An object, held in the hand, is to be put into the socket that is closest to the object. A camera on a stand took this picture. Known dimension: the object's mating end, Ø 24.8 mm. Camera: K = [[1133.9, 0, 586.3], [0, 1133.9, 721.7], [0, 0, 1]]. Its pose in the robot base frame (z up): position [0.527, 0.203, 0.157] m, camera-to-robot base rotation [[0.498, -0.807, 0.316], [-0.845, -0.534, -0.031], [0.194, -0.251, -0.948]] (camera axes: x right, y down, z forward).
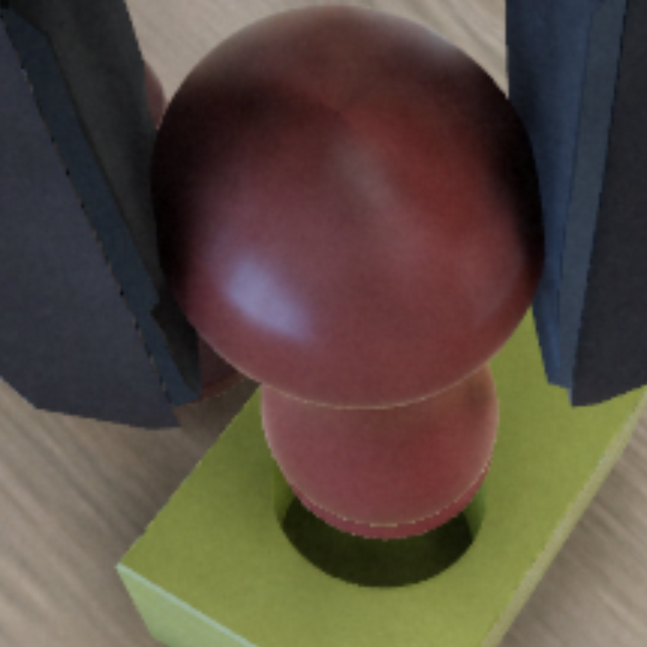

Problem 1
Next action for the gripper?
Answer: Tilt the object's tail end 3.9 degrees to the right and 9.0 degrees away from the viewer, pivoting on its bottom. Then guide it straight in.

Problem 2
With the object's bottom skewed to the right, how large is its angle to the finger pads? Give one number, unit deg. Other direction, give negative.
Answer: 1.0

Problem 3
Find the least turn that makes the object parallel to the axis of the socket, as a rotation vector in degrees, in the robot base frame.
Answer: [-1, 10, 0]

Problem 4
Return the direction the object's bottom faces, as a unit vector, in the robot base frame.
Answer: [0.17, 0.02, -0.99]

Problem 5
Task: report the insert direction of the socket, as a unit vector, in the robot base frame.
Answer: [0.00, 0.00, -1.00]
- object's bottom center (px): [385, 435]
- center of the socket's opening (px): [380, 488]
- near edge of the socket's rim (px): [375, 587]
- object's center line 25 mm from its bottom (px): [371, 339]
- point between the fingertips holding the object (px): [365, 314]
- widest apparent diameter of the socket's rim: 217 px
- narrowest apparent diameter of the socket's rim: 193 px
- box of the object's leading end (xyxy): [274, 331, 493, 540]
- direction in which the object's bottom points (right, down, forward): [-0.12, 0.10, 0.99]
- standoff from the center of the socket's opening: 13 mm
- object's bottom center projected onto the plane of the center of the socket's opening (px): [382, 487]
